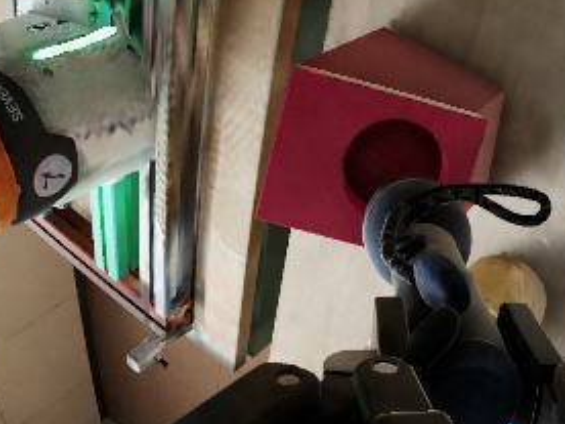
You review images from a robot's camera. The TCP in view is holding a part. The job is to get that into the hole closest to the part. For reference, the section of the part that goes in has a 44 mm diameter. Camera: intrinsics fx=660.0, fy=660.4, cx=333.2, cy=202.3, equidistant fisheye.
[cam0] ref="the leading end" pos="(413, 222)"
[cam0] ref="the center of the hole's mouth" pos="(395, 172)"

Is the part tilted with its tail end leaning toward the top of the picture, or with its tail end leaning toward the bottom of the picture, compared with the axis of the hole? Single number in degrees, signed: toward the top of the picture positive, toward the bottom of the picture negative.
0
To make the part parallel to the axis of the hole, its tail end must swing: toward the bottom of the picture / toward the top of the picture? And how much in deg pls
0°
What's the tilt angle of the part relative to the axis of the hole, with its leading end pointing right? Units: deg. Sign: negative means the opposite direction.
0
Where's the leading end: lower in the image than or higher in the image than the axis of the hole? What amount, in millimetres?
19.1 mm lower
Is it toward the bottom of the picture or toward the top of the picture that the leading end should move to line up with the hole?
up
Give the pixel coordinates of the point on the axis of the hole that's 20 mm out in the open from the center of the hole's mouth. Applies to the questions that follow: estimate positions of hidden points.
(398, 182)
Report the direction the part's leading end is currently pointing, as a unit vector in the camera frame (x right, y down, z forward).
[0.03, -0.23, 0.97]
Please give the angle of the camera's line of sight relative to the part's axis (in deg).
16
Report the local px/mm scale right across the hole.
2.3
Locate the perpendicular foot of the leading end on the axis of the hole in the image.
(397, 178)
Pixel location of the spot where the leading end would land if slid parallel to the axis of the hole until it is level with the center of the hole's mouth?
(411, 215)
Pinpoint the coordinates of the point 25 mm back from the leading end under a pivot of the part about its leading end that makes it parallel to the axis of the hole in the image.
(418, 239)
